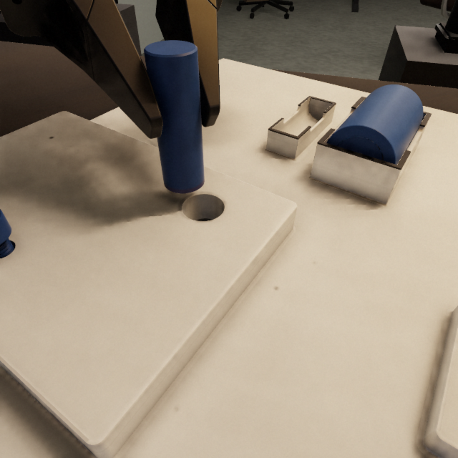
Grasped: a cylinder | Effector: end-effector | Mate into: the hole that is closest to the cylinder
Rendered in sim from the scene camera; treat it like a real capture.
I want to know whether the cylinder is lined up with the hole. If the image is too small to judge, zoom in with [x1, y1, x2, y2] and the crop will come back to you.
[90, 20, 320, 250]
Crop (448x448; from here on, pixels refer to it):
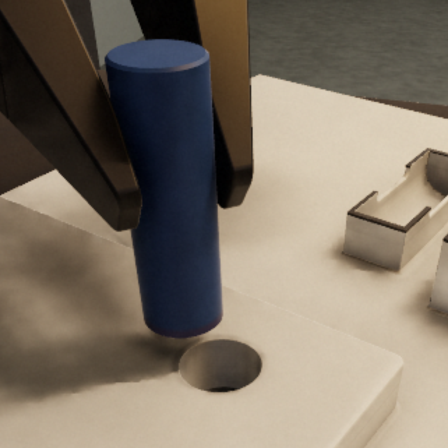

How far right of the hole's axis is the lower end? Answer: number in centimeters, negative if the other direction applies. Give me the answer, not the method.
-0.68

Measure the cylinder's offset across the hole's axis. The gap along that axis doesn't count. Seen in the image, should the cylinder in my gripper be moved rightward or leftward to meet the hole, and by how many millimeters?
Rightward, 6.8 mm

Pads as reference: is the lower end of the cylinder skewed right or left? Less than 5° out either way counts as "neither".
neither

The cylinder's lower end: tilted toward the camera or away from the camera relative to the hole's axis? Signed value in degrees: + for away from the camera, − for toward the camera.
-1

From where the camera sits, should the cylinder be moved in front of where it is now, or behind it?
in front

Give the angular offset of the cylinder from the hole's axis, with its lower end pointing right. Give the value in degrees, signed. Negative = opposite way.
1

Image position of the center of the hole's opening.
(220, 364)

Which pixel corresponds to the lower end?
(183, 316)

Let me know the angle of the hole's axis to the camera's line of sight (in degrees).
50

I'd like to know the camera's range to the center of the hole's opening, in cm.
13.9 cm

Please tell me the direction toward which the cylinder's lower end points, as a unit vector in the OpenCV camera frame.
[0.00, 0.73, 0.68]

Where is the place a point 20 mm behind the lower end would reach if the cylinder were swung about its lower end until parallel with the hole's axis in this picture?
(175, 226)

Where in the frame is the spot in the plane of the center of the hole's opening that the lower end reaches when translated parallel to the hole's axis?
(186, 346)
